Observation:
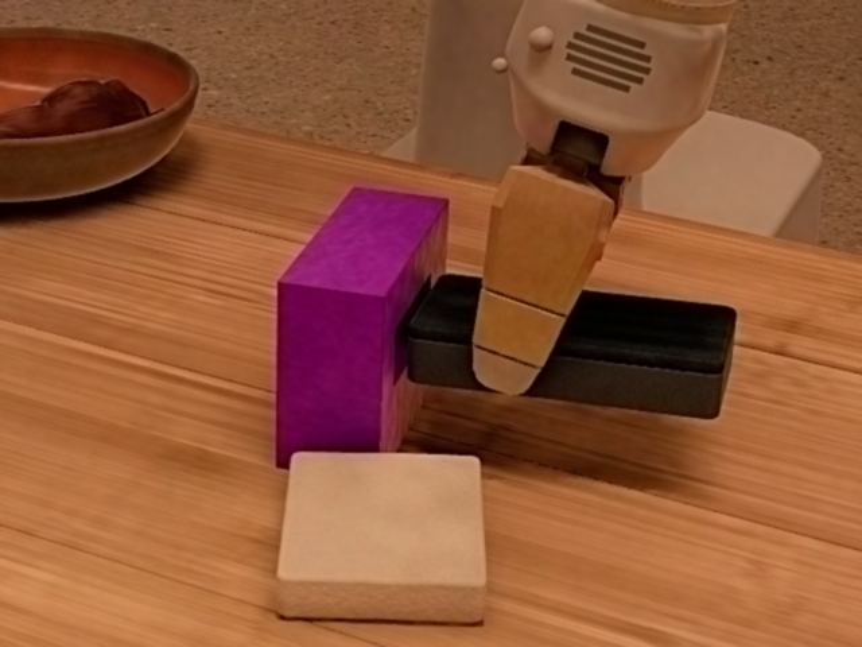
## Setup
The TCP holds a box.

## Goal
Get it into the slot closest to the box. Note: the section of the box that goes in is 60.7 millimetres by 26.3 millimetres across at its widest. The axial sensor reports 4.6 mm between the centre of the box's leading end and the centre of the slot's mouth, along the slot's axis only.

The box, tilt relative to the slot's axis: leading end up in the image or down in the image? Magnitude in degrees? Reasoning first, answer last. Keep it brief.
Leading end at (422, 325)
50 mm back along its center line: (537, 340)
If it were straight, that would be at (536, 342)
The difference has a component of 2.3 px up in the image
At about 2.37 px/mm, that's 2.3 / 2.37 = 1.0 mm
Its rear end leans asin(1.0 / 50) = 1° that way, so its leading end points down in the image
=> down, 1 deg

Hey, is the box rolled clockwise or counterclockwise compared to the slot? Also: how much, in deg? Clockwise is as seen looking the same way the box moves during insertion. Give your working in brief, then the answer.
Across its leading end, its midline runs from (421, 353) to (423, 298)
Matched to the slot, that would run from (421, 353) to (422, 298)
So it's rolled about 1° clockwise
=> clockwise, 1 deg

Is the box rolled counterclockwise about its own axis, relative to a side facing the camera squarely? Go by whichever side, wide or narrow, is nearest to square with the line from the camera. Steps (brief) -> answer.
Across its leading end, its midline runs from (421, 353) to (423, 298)
Square to the camera, that would run from (418, 355) to (425, 295)
So it's rolled about 24° counterclockwise
=> yes

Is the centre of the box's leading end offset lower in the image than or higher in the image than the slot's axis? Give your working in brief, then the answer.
Leading end at (422, 325), slot at (412, 328)
Gap along the axis ≈ 4.6 mm
Pushed straight in, it lands at (411, 324)
Its miss has a component of 4.1 px up in the image
Scale that way ≈ 2.33 px/mm
Offset = 4.1 / 2.33 = 1.8 mm
=> higher

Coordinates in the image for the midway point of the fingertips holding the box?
(513, 355)

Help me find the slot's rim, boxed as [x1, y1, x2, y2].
[393, 271, 431, 388]

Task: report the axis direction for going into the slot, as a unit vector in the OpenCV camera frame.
[-0.97, -0.14, 0.20]

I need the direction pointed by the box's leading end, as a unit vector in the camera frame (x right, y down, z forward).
[-0.97, -0.12, 0.20]
